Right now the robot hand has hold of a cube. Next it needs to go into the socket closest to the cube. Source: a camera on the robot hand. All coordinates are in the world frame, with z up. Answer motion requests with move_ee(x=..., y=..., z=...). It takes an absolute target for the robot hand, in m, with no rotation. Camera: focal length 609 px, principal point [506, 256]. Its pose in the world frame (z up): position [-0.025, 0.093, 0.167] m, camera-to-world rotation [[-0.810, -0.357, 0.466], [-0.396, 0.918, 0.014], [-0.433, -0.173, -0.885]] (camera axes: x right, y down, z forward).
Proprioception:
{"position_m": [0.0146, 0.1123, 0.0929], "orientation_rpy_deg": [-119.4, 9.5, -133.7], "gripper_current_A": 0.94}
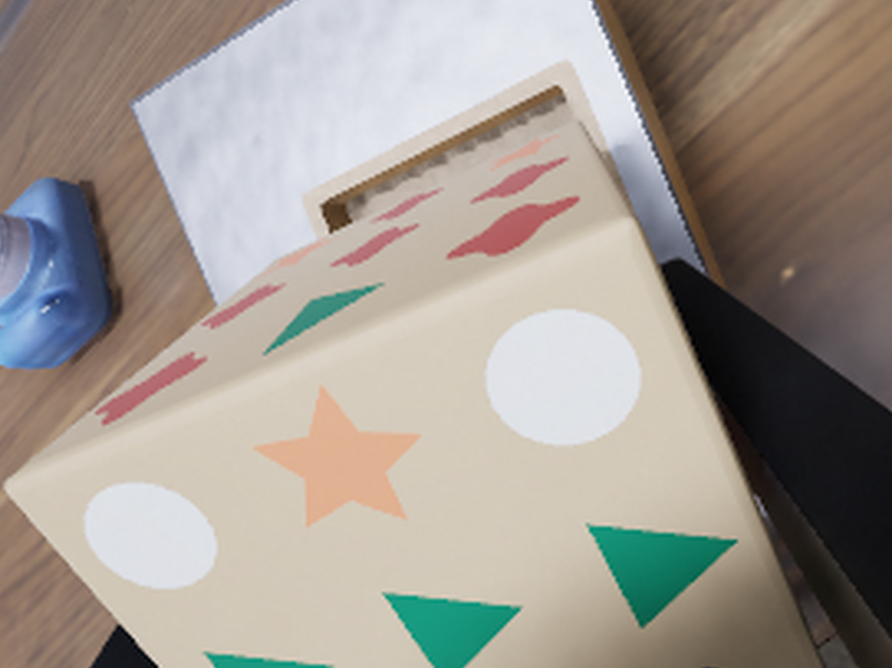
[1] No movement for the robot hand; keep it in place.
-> move_ee(x=0.0146, y=0.1123, z=0.0929)
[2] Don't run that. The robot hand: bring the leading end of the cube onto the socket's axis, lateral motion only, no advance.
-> move_ee(x=0.0231, y=0.1088, z=0.0961)
